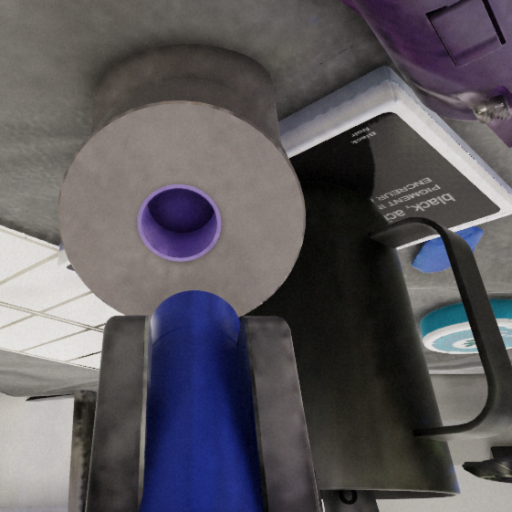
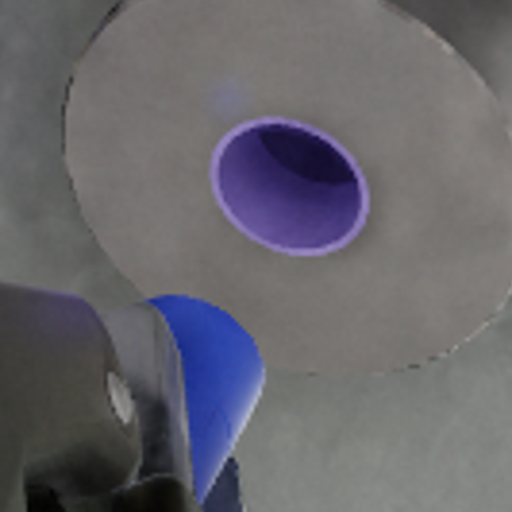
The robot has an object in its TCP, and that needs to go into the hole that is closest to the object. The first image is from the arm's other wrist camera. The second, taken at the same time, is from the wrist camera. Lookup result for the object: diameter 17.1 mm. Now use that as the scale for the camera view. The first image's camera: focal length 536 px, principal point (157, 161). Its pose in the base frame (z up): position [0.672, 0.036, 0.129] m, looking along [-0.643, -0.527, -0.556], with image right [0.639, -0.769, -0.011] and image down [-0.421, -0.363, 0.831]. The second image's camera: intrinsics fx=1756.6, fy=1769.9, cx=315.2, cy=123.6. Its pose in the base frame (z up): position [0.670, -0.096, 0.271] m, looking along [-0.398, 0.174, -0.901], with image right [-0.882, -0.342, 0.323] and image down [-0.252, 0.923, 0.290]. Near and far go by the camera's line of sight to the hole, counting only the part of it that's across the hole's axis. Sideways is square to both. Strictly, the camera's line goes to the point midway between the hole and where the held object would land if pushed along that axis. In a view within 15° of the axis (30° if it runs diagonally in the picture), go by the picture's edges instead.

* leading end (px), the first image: (195, 329)
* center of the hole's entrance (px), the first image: (179, 223)
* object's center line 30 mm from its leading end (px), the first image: (197, 462)
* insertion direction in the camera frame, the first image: [0.08, -0.30, 0.95]
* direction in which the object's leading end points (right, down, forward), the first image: [0.06, -0.30, 0.95]
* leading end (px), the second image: (192, 356)
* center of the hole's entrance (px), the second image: (288, 188)
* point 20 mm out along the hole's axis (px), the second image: (240, 282)
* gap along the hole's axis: 40.4 mm
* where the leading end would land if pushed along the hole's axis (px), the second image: (298, 153)
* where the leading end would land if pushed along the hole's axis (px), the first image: (197, 236)
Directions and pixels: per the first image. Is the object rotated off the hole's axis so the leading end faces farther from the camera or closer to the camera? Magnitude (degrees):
0°
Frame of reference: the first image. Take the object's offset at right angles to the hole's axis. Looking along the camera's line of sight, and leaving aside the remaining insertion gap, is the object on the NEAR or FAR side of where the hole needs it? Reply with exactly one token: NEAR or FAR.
FAR
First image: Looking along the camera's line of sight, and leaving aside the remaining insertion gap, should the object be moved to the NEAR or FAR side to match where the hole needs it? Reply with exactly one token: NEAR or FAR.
NEAR
